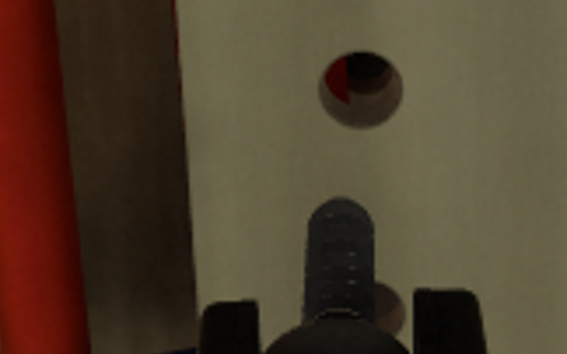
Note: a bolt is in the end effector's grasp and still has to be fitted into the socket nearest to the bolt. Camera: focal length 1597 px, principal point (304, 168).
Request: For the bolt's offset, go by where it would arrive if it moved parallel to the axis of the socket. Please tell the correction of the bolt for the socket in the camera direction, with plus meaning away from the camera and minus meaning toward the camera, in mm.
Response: -4.7 mm
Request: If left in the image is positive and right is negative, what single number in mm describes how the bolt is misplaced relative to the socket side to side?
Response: +2.7 mm
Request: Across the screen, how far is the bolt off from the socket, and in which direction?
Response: 2.7 mm to the left
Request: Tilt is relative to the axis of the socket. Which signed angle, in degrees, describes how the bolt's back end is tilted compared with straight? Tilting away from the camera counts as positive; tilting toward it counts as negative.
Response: +3°
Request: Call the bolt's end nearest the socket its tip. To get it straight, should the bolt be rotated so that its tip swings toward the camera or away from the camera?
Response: Away from the camera
